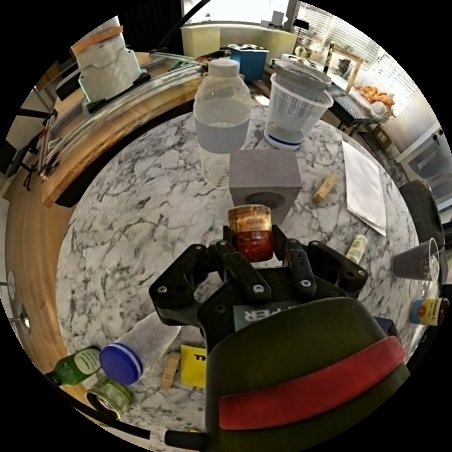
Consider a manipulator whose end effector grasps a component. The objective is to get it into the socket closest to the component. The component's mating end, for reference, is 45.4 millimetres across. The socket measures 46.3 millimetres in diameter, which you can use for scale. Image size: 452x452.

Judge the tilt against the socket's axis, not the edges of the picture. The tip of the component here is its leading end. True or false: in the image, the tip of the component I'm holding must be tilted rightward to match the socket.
True

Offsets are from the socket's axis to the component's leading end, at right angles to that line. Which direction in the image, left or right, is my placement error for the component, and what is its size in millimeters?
Left, 17.4 mm

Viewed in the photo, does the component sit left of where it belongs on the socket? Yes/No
Yes

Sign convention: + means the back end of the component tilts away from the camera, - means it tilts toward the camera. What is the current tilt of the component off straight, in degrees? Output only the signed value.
+9

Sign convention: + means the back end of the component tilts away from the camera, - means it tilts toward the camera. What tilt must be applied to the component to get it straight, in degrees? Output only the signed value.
-9
